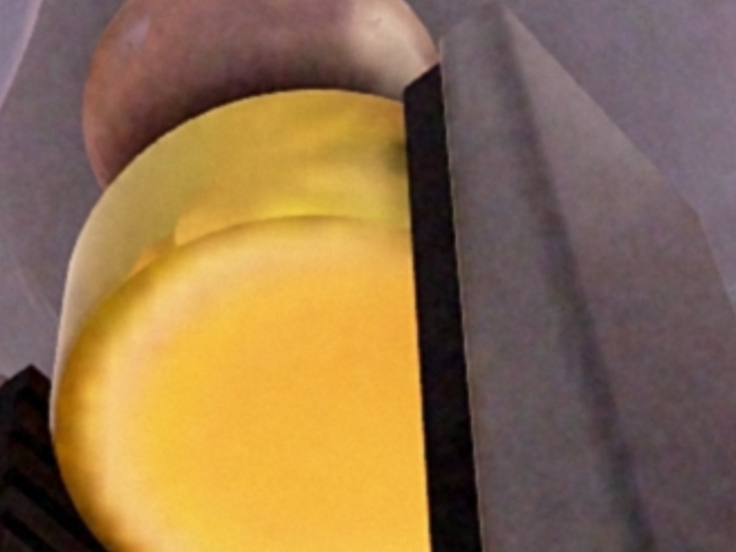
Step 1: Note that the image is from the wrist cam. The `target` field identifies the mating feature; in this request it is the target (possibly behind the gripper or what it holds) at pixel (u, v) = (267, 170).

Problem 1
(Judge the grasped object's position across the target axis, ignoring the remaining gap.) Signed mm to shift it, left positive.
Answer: 2.0 mm

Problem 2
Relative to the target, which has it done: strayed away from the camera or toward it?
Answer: away

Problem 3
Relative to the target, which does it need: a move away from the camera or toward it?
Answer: toward

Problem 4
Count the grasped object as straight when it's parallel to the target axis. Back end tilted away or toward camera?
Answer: away
